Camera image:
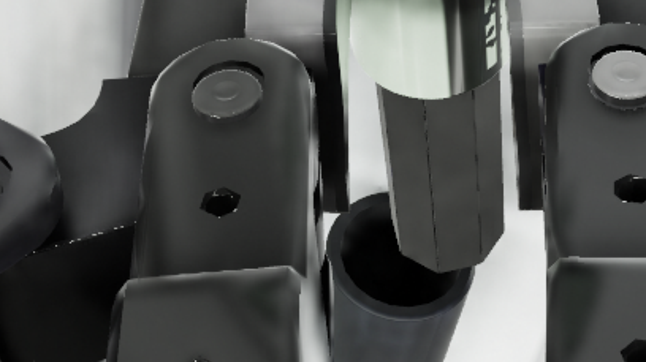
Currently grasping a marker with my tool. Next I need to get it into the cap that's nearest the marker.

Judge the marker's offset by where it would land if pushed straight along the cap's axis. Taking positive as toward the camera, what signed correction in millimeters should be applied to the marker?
+1.5 mm
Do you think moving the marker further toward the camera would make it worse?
No
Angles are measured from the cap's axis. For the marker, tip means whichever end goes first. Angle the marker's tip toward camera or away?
toward
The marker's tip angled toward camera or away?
away
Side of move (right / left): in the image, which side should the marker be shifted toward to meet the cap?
Left
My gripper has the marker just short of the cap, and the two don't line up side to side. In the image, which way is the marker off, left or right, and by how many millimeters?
Right, 4.5 mm
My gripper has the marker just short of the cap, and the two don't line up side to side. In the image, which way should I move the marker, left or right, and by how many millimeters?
Left, 4.5 mm
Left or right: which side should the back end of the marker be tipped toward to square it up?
Right
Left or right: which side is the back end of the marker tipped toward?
Left
